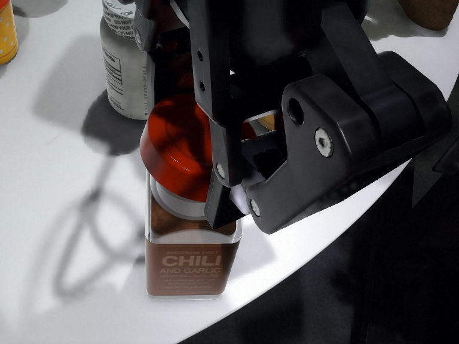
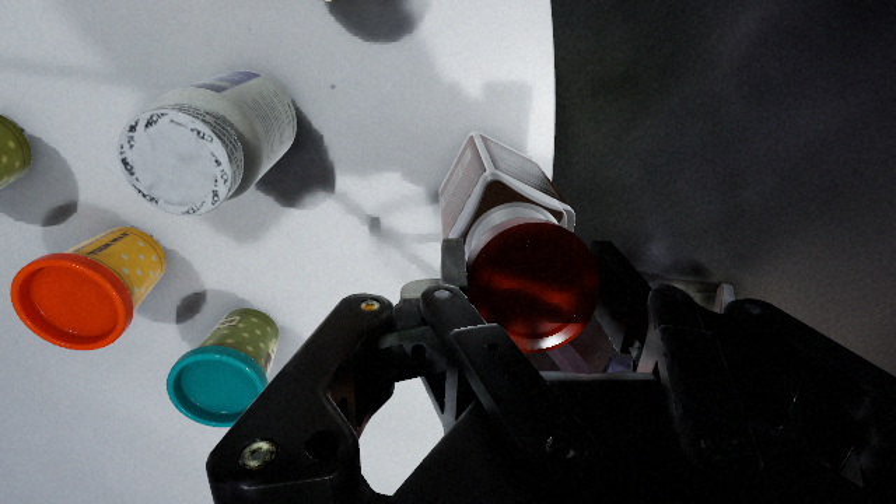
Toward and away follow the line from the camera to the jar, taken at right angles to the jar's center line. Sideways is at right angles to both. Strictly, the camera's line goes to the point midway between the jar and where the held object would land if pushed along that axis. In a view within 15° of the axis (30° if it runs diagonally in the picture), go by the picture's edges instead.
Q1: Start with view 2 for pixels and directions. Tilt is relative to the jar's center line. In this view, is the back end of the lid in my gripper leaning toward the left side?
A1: No
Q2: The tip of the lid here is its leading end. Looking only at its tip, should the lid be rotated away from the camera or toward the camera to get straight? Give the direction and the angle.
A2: Toward the camera, 14°
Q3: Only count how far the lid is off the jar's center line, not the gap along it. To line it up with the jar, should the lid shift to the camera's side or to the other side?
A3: the camera's side
